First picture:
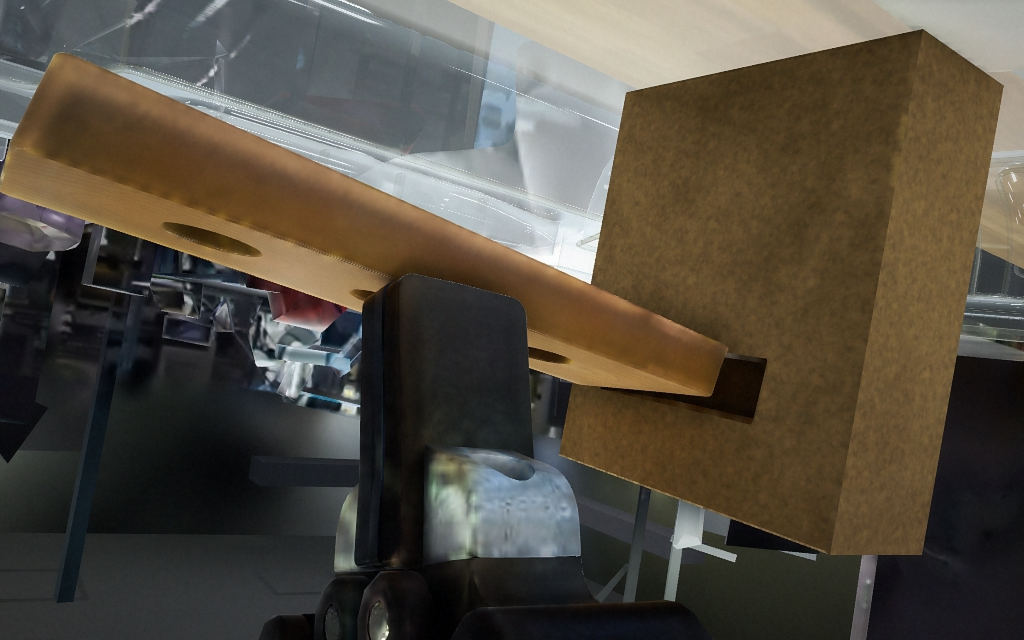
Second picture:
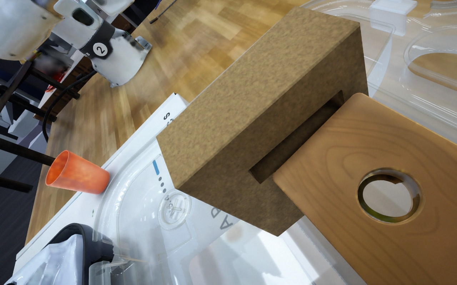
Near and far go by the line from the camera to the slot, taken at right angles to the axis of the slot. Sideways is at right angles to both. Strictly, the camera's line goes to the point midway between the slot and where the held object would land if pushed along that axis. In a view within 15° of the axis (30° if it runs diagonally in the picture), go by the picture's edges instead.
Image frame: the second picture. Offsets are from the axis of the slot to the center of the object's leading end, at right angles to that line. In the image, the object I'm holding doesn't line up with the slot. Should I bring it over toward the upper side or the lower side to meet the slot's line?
lower

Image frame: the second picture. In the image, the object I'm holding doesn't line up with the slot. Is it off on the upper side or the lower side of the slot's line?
upper

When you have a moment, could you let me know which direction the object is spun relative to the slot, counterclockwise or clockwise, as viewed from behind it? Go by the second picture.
Counterclockwise

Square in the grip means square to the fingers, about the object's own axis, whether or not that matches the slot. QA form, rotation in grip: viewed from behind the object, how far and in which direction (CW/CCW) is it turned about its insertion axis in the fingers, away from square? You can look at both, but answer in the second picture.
17° CW

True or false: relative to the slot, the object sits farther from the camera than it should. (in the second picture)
True

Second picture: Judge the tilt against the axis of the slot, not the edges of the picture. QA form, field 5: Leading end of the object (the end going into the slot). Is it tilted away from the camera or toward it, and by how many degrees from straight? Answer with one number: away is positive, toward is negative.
-9°

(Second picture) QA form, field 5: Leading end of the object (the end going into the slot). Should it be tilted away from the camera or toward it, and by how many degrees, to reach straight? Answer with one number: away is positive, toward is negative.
9°

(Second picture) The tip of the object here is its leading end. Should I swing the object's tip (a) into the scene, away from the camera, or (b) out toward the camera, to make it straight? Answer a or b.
a
